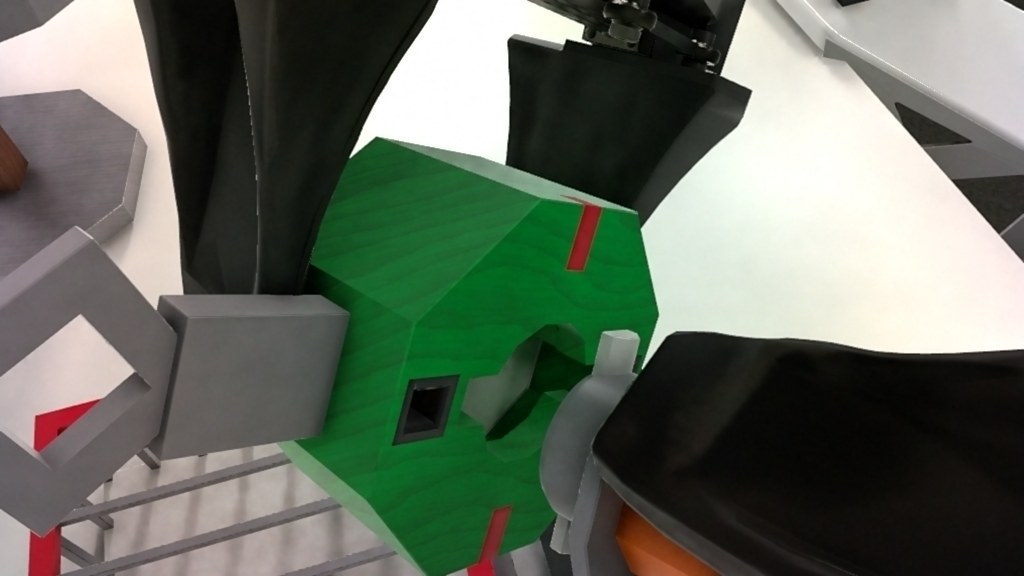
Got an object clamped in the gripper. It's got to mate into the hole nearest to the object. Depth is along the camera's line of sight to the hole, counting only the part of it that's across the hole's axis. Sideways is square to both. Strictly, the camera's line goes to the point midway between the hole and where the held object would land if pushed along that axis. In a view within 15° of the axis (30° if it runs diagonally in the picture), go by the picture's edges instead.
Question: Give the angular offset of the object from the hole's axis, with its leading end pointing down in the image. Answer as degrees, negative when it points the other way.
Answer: 4.1

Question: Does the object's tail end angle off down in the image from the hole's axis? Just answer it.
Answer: no

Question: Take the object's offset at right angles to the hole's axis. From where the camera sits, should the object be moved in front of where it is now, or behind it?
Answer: behind

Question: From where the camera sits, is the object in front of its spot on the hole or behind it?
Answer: in front

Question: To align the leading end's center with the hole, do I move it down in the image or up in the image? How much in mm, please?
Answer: 2.4 mm up

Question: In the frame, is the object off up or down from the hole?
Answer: down

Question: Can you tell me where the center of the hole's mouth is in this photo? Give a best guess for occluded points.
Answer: (537, 393)

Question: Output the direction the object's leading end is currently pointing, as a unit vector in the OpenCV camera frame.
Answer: [-0.75, -0.27, 0.60]

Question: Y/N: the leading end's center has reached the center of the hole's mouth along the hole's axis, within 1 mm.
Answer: no

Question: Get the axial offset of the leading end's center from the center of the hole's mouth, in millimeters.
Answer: 14.0

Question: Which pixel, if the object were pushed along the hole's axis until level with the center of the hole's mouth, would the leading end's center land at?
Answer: (516, 397)

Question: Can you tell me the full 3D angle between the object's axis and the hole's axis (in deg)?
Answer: 4.2

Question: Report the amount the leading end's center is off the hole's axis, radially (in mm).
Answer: 5.5
